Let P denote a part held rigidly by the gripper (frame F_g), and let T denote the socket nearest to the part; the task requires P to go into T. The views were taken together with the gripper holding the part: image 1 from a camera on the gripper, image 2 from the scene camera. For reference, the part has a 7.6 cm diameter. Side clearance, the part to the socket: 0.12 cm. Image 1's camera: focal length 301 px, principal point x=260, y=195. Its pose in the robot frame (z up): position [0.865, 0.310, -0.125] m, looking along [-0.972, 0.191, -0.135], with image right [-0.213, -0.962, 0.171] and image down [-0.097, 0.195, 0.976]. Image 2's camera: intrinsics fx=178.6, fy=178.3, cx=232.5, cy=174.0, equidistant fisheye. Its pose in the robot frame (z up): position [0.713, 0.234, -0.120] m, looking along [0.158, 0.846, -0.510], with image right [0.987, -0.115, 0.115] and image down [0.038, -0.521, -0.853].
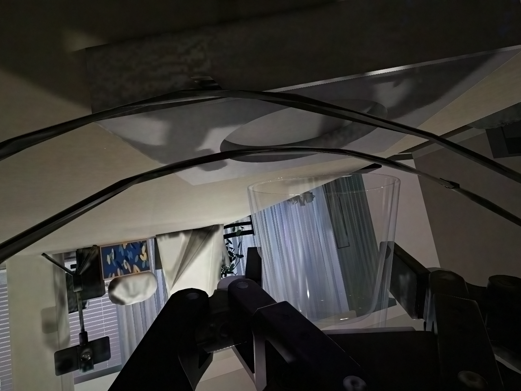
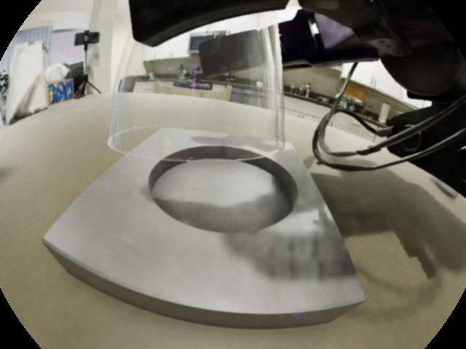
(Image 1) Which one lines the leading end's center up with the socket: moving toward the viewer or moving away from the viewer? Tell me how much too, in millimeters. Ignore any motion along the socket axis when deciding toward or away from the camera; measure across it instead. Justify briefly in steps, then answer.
Image 1: leading end at x=319, y=186, socket at x=301, y=138
Image 2: leading end at x=195, y=134, socket at x=224, y=174
Let g be the gap along the axis, d the offset away from image 1's camera, and s the offset to the right in image 1
s ≈ 4.3 mm
In image 1 it looks 25.9 mm out along the axis: 0.96 g + 0.29 d = 25.9
In image 2 it looks -14.6 mm across the axis (right is positive): -0.99 d + 0.12 s = -14.6
Solving: g = 22.4 mm, d = 15.3 mm
So: 15.3 mm toward
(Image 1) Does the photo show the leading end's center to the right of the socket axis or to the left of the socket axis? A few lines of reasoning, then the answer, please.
Leading end at x=319, y=186, socket at x=301, y=138
Gap along the axis ≈ 22.5 mm
Pushed straight in, it lands at x=311, y=144
Its miss has a component of 8.7 px to the right
Scale that way ≈ 2.02 px/mm
Offset = 8.7 / 2.02 = 4.3 mm
So: Right
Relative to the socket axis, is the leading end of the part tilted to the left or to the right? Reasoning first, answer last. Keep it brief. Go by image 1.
Leading end at x=319, y=186
50 mm back along its center line: x=324, y=285
If it were straight, that would be at x=339, y=284
The difference has a component of 15.2 px to the left
At about 2.04 px/mm, that's 15.2 / 2.04 = 7.5 mm
Its tail end leans asin(7.5 / 50) = 9° that way, so its leading end points to the right
So: Right
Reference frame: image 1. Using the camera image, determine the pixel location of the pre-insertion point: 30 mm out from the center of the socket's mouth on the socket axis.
x=313, y=199
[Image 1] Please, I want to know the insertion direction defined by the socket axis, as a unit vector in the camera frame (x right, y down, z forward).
[-0.17, -0.98, 0.14]
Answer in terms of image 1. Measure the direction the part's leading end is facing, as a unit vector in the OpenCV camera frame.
[-0.03, -0.99, 0.11]
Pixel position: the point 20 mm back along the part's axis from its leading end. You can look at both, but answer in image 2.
x=198, y=88
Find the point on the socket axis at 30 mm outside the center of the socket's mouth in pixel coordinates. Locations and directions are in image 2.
x=231, y=117
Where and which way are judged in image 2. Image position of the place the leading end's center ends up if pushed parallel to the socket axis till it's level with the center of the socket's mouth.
x=194, y=177
